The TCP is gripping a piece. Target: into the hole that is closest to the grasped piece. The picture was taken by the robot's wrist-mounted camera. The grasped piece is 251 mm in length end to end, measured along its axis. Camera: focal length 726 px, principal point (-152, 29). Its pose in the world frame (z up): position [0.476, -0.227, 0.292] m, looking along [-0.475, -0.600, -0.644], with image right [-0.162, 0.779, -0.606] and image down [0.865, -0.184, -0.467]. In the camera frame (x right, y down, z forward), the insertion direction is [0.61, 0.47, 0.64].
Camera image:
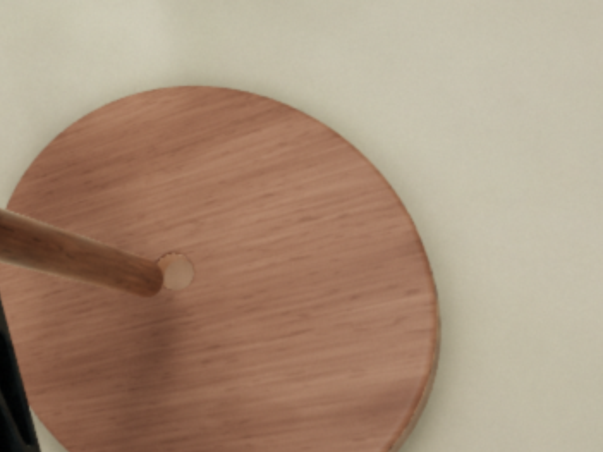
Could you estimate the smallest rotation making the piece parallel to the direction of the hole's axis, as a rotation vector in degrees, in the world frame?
[-3, -7, 0]
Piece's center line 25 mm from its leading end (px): (111, 267)
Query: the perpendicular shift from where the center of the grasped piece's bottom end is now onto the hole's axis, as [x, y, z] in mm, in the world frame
[-10.9, -1.6, 0.0]
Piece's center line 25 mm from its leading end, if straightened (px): (115, 256)
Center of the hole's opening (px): (173, 270)
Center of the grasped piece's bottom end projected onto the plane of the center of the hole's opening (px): (180, 303)
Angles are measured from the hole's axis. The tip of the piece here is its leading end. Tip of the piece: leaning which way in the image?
Right
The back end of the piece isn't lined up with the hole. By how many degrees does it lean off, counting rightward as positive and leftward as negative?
-5°
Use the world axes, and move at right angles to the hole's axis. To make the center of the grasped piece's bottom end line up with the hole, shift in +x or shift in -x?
-x
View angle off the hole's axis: 21°
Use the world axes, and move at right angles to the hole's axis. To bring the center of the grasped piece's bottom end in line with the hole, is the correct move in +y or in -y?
-y
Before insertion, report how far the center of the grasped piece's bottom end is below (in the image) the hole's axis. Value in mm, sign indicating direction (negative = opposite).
+10.9
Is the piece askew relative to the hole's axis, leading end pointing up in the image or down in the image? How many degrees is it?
Up, 7°
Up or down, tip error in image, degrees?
Up 7°
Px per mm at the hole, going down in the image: 2.9
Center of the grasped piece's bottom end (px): (144, 277)
